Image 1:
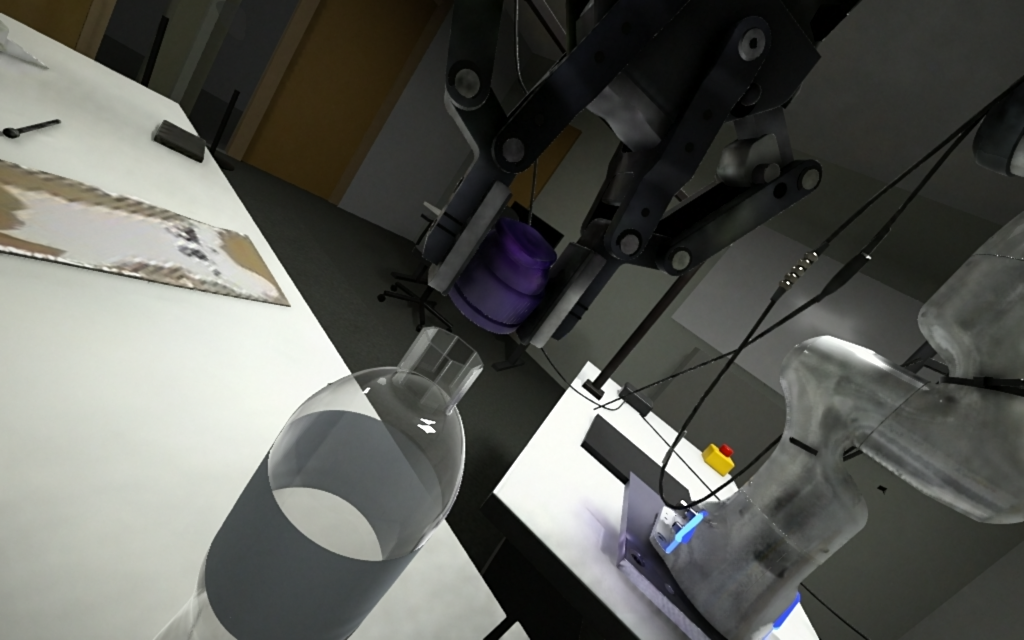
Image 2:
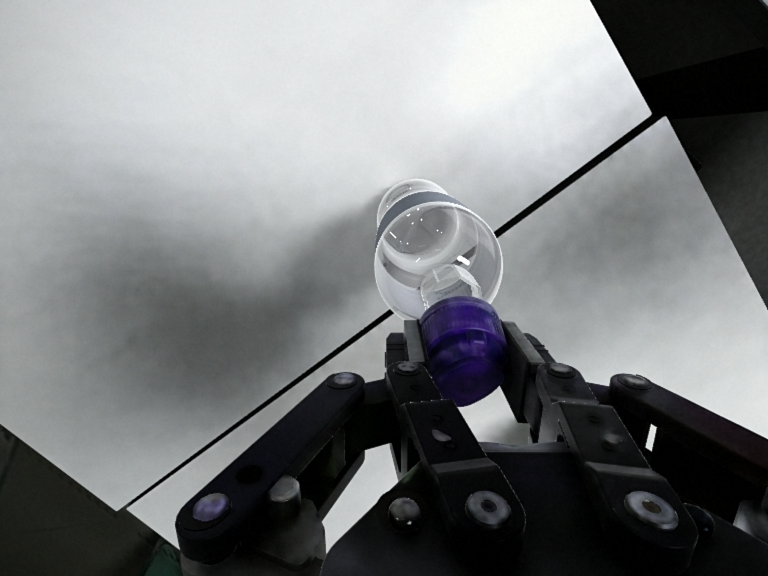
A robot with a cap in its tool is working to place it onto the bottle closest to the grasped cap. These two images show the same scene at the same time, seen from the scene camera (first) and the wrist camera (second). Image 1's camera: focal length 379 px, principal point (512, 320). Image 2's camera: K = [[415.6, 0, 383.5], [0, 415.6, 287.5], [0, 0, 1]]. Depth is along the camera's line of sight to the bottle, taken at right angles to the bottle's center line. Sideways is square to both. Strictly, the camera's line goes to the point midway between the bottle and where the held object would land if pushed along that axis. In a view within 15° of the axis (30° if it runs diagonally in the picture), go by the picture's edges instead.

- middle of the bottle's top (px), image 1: (454, 347)
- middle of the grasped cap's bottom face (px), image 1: (483, 299)
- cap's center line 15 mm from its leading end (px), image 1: (507, 269)
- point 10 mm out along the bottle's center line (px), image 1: (469, 325)
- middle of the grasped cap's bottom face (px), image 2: (458, 327)
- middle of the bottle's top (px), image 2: (453, 304)
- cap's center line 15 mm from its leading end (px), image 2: (463, 355)
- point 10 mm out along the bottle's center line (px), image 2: (457, 313)
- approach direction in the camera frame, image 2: [-0.01, -0.33, 0.94]
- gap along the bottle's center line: 21 mm
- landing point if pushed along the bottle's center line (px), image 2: (449, 306)
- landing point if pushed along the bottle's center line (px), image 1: (450, 345)

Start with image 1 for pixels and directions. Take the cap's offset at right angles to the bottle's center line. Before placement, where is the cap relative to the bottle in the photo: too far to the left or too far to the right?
It's too far to the left.

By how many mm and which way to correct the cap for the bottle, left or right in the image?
2 mm right

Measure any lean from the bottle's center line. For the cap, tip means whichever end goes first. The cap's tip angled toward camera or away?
away

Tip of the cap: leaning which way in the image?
Left

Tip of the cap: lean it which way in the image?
Right

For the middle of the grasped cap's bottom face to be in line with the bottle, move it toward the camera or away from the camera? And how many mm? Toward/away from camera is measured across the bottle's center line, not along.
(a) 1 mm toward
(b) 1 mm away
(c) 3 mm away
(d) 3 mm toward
b

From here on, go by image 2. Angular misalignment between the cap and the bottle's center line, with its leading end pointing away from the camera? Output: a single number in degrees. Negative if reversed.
-17.0

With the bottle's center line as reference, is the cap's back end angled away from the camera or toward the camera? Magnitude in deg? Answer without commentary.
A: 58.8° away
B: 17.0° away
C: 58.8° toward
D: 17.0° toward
B

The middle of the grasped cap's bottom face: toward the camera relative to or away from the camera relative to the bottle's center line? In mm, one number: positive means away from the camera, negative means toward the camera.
0
